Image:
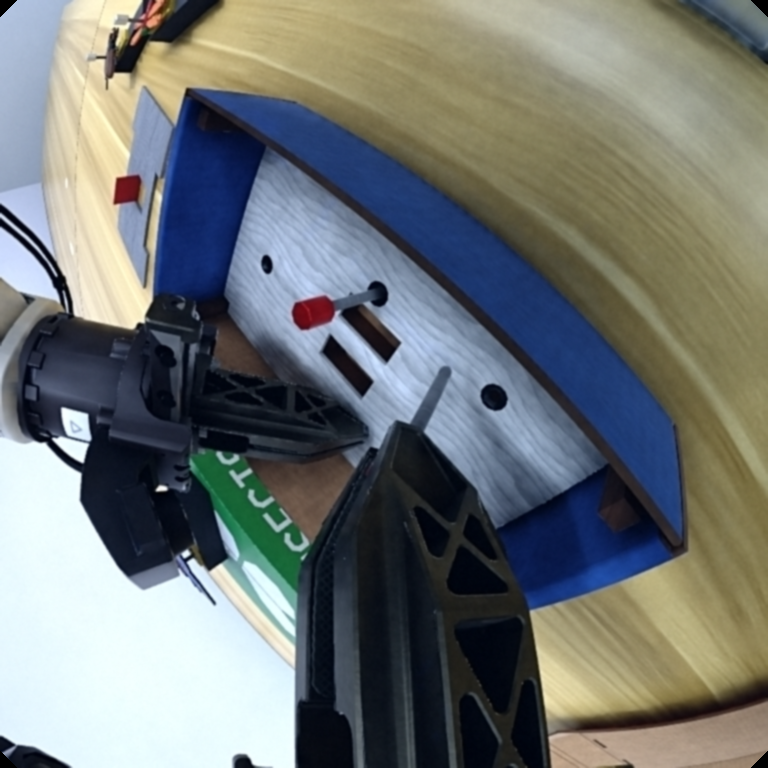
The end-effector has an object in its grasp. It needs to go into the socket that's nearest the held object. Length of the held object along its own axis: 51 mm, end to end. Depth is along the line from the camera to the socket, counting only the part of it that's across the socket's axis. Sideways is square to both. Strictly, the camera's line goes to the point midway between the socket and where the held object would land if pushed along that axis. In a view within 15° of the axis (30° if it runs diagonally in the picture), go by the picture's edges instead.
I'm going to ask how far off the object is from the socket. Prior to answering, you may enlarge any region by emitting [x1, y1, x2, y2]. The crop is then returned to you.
[340, 240, 540, 440]
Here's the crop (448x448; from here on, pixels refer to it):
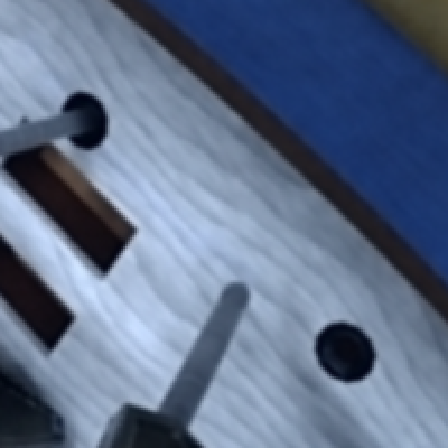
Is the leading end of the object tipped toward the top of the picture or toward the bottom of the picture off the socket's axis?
up
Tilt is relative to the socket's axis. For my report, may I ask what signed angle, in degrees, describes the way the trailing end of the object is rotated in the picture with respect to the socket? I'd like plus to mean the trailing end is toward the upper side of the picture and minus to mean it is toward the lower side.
-14.7°
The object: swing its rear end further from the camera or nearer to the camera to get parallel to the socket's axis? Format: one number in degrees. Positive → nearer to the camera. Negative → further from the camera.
-5.1
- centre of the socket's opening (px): x=344, y=352
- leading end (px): x=241, y=285
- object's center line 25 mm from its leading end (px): x=190, y=386
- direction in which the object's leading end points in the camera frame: [0.37, -0.49, 0.79]
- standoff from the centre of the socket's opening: 14.4 mm
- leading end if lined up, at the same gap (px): x=307, y=392
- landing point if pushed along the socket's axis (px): x=284, y=255
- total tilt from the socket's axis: 15.5°
